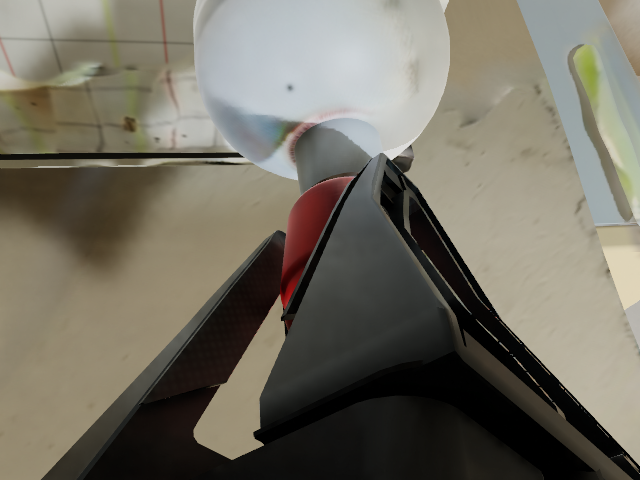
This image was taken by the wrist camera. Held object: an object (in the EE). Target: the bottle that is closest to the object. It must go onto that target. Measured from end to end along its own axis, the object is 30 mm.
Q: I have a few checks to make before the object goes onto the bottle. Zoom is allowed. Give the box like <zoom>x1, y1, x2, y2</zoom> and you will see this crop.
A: <zoom>240, 80, 480, 320</zoom>
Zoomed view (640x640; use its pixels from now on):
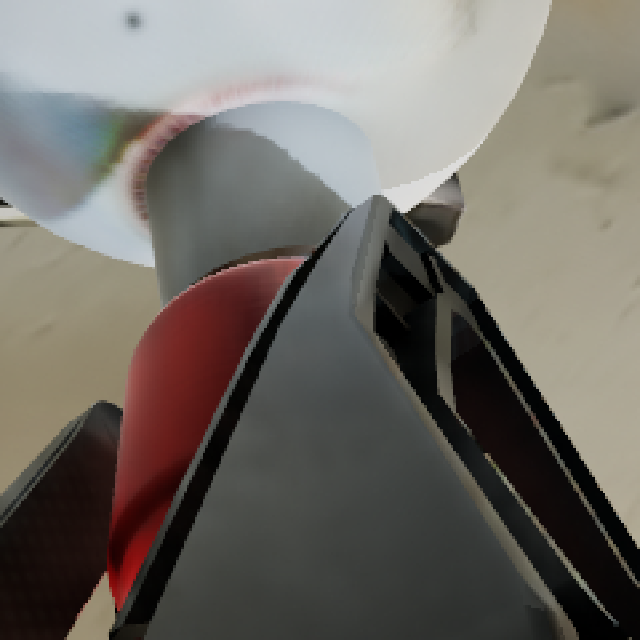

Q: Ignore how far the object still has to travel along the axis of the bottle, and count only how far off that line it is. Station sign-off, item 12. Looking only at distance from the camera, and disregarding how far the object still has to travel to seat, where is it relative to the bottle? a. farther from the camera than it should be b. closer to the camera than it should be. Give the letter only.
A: b

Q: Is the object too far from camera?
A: No

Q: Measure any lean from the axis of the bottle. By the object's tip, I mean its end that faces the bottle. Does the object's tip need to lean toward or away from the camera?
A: It needs to lean toward the camera.

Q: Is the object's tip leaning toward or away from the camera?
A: It's leaning away from the camera.

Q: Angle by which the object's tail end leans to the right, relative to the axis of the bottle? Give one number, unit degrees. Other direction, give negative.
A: -6
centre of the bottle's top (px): [286, 318]
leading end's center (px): [294, 385]
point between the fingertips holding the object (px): [284, 374]
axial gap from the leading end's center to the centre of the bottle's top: 11 mm
